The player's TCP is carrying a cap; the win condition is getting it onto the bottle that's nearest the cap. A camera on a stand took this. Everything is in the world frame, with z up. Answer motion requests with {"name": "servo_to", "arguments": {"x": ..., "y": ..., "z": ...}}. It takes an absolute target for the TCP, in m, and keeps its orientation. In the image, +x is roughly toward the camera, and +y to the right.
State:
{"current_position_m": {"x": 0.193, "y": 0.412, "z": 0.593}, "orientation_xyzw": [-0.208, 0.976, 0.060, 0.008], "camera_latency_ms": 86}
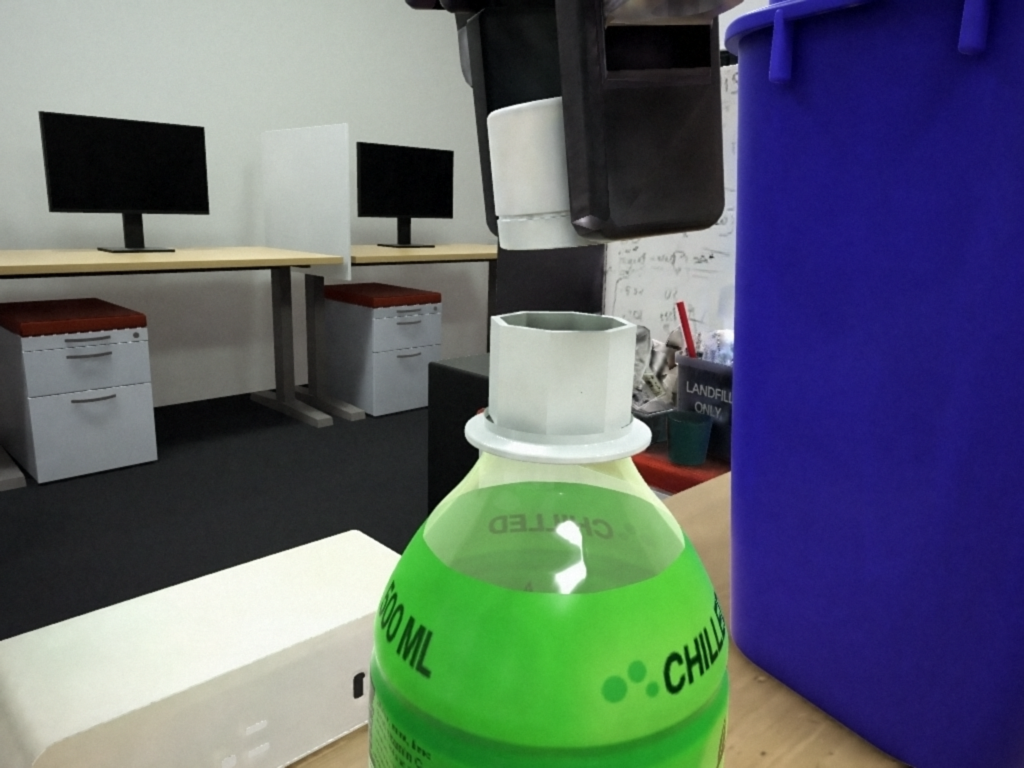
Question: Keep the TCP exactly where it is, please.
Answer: {"name": "servo_to", "arguments": {"x": 0.193, "y": 0.412, "z": 0.593}}

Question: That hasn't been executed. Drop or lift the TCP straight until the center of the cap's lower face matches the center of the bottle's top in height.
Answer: {"name": "servo_to", "arguments": {"x": 0.193, "y": 0.412, "z": 0.579}}
